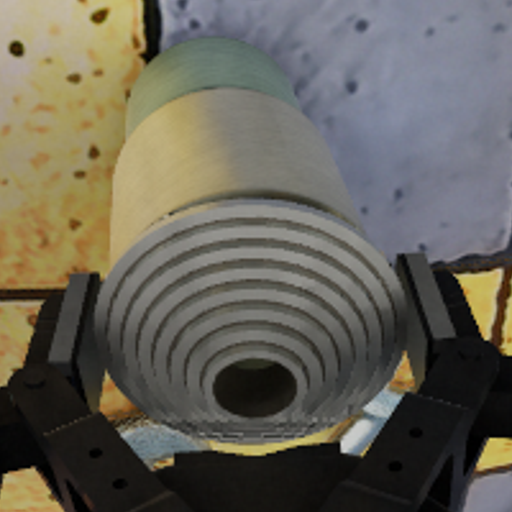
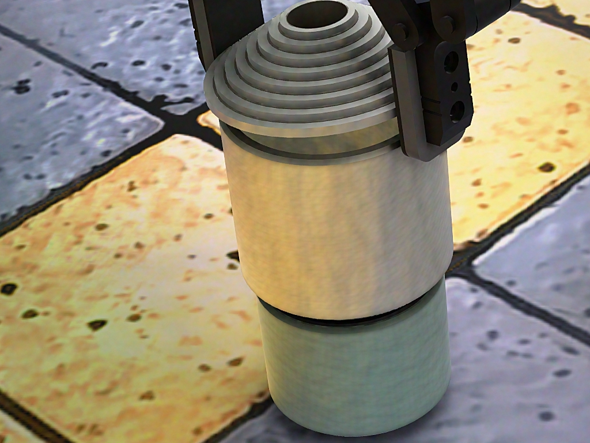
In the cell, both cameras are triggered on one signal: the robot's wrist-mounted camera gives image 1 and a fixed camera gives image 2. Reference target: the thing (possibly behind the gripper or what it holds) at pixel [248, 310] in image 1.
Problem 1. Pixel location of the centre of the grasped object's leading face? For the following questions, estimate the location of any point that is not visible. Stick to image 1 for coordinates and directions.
[251, 330]

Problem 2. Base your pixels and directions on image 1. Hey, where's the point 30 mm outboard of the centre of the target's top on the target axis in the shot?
[266, 394]

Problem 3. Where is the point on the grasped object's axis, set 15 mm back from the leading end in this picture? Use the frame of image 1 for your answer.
[254, 371]

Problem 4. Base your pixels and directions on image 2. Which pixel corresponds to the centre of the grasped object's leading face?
[327, 76]

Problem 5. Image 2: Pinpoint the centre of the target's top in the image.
[329, 97]

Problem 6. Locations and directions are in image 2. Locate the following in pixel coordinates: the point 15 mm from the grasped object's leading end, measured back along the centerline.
[320, 32]

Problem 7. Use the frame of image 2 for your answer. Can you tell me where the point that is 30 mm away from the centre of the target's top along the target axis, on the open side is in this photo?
[320, 12]

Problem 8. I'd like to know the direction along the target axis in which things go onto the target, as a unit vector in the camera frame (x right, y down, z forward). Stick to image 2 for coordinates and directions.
[0.10, 0.80, 0.59]

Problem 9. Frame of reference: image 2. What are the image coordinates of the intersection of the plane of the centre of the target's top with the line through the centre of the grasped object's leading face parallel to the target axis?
[329, 97]

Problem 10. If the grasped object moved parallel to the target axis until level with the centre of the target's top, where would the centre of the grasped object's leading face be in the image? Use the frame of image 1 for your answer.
[247, 311]

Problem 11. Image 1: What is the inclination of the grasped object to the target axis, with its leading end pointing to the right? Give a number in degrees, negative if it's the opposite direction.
5

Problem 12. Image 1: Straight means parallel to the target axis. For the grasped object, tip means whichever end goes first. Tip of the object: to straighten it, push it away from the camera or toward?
Toward
